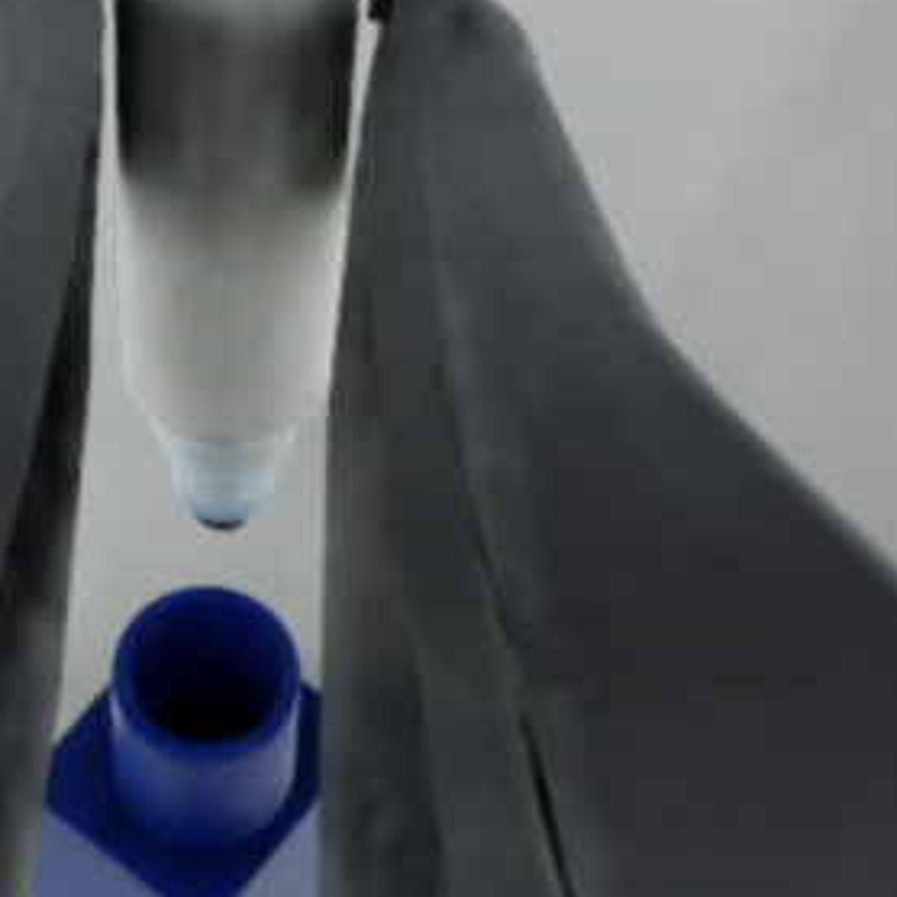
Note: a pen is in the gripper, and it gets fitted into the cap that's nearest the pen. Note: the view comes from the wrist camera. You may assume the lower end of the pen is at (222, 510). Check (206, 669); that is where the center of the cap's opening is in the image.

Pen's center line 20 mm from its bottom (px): (228, 308)
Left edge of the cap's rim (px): (128, 667)
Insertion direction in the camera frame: [-0.01, 0.63, 0.78]
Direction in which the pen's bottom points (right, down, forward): [-0.01, 0.60, 0.80]
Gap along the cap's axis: 5 mm
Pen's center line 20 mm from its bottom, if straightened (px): (230, 292)
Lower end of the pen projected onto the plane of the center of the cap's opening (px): (221, 554)

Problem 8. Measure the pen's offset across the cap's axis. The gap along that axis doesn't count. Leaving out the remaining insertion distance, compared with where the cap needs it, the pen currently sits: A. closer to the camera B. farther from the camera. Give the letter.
B

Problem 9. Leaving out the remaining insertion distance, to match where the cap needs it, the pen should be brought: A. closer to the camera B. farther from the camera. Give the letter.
A

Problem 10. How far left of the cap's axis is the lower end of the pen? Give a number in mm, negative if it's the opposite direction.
-1

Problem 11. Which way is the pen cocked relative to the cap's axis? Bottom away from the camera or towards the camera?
Away

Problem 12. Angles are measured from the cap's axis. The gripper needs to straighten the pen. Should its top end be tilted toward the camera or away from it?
away
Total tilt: 2 deg
